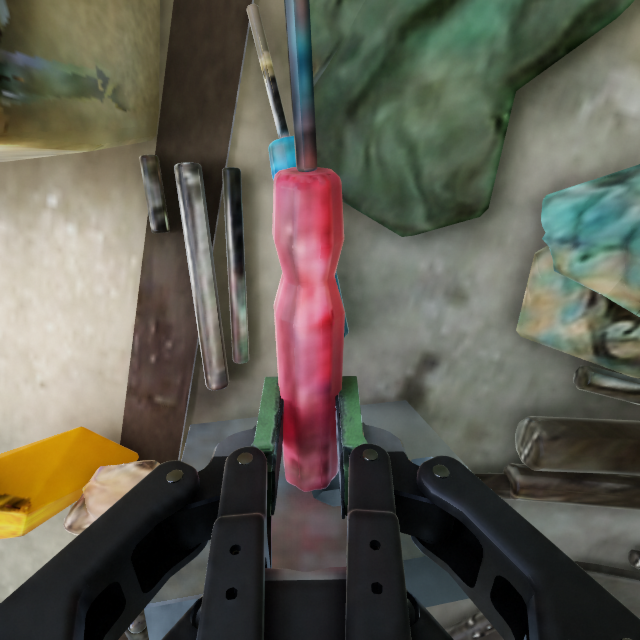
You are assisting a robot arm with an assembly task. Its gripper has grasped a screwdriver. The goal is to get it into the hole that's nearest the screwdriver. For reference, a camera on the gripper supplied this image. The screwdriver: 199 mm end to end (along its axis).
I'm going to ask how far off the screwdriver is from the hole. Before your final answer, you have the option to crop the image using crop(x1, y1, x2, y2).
crop(110, 250, 410, 550)
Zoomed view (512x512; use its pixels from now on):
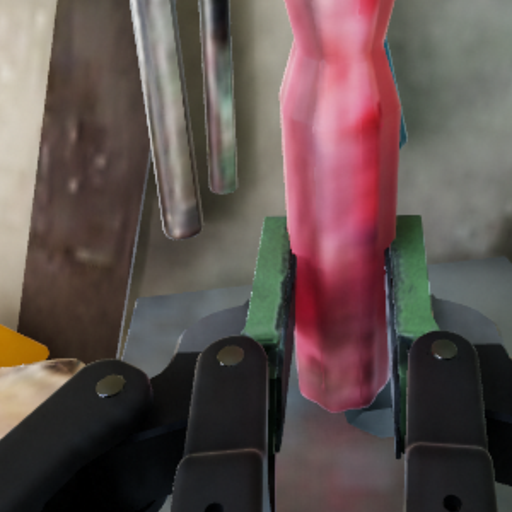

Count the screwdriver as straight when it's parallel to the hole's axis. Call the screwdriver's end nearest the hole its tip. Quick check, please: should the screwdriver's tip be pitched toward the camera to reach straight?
Yes

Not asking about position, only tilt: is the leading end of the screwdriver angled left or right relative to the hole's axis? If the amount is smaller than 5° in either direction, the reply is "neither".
neither

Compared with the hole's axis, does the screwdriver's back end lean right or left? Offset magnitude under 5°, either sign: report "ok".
ok
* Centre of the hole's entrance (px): (390, 403)
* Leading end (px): (343, 377)
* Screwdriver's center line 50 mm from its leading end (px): (339, 223)
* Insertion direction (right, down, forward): [0.03, 0.97, 0.24]
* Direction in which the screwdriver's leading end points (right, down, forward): [0.01, 0.86, 0.51]
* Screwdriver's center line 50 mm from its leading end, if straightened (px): (335, 191)
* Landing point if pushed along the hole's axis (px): (344, 404)
